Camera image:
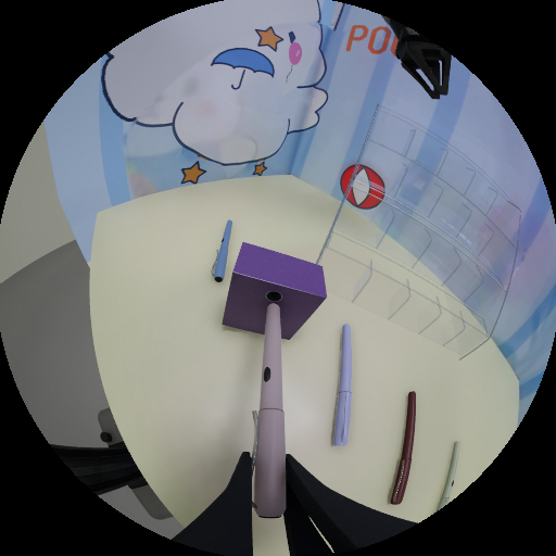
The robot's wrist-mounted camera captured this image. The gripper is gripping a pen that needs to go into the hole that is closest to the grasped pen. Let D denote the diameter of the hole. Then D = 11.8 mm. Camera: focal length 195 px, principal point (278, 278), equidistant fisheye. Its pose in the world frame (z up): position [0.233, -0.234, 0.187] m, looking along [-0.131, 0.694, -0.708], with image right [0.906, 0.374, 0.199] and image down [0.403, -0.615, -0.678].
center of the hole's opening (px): (274, 296)
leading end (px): (273, 306)
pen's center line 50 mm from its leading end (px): (272, 359)
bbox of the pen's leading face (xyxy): [267, 302, 279, 311]
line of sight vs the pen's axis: 41°
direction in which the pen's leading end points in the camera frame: [0.00, -0.53, 0.85]
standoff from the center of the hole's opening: 3.1 mm

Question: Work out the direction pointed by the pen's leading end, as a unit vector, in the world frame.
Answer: [-0.33, 0.91, -0.24]

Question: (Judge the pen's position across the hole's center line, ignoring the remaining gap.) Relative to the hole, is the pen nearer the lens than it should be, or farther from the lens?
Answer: Farther

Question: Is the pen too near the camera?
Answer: No

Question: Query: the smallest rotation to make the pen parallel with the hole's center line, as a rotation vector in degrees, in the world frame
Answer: [13, 4, -1]

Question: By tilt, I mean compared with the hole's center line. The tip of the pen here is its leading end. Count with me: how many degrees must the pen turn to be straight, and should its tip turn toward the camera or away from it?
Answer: 14 degrees, toward the camera.

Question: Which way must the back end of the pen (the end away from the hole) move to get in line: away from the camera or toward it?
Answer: Away from the camera

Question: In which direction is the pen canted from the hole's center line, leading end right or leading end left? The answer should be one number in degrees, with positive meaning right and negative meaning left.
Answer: -2

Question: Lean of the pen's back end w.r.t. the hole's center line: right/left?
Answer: right
